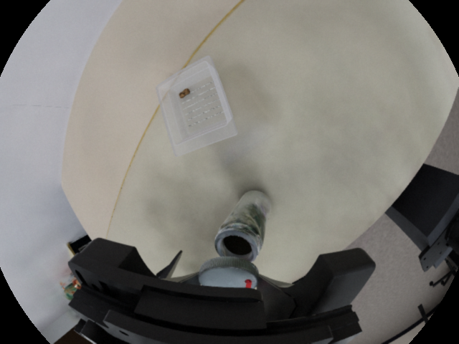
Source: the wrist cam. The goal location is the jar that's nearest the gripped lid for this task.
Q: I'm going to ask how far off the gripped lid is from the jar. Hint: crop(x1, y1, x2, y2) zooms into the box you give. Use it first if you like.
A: crop(180, 230, 280, 330)
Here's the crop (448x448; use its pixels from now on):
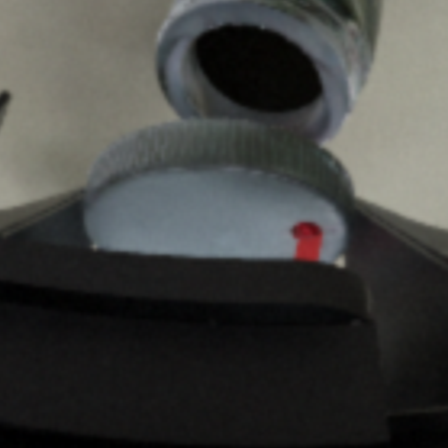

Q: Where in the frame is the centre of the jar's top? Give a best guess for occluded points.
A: [249, 85]

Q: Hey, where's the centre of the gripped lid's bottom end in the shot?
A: [220, 194]

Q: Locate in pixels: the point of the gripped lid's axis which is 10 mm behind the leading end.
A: [217, 236]

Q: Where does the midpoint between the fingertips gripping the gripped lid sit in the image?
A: [213, 212]

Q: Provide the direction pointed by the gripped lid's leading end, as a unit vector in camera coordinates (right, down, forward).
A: [0.05, -0.39, 0.92]

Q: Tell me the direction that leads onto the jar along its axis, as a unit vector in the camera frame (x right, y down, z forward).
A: [0.31, -0.21, 0.93]

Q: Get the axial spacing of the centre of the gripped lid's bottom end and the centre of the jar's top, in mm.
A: 25.3 mm

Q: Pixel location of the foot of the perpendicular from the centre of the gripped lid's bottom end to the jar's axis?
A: [213, 160]

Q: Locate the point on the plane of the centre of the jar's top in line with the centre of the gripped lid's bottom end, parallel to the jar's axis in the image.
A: [255, 118]

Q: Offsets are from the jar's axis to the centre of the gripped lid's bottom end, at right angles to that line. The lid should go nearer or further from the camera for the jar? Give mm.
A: Nearer, 8.7 mm.

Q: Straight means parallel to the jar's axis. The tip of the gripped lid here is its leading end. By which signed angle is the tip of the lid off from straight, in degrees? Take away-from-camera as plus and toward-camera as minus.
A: -6°

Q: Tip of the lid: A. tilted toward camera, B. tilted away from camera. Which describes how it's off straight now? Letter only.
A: A

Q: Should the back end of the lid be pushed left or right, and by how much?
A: Left, 17°

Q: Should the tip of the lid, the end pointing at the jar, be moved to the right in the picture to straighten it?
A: Yes

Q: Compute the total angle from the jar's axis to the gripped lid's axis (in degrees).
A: 18 degrees
